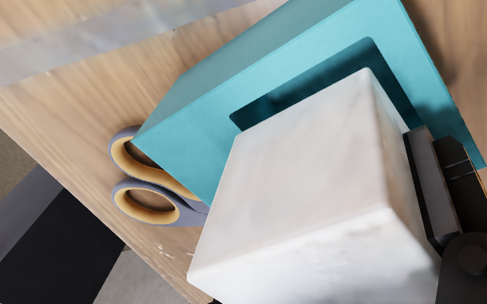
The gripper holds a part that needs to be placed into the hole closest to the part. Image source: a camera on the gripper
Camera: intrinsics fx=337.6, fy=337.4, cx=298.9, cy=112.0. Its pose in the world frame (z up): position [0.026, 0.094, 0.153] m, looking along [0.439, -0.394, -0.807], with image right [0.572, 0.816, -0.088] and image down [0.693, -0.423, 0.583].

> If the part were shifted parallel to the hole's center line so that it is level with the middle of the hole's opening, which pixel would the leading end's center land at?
(337, 147)

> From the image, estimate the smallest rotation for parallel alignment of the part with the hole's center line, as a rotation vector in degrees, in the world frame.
[-1, -1, 0]

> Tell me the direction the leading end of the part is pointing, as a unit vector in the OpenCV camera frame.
[0.08, -0.60, 0.79]

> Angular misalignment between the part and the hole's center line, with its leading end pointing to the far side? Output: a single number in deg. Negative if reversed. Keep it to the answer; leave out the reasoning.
-1

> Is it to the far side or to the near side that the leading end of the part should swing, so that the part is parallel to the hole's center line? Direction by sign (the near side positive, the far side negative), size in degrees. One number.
-1

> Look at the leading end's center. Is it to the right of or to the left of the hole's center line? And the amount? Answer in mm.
0 mm

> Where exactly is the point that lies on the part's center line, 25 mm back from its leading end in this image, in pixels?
(337, 209)

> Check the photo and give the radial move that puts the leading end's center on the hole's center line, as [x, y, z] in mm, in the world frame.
[-4.5, 2.5, 0.0]

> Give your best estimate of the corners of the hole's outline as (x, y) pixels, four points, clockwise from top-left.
(227, 115), (369, 34), (444, 157), (314, 206)

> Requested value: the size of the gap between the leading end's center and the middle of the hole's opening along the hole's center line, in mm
3 mm

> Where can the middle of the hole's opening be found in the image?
(336, 137)

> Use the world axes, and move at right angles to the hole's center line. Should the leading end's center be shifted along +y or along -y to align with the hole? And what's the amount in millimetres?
+y, 2 mm

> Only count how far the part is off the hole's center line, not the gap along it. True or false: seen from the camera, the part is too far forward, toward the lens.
False

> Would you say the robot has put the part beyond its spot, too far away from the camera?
Yes

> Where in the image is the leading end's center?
(337, 153)
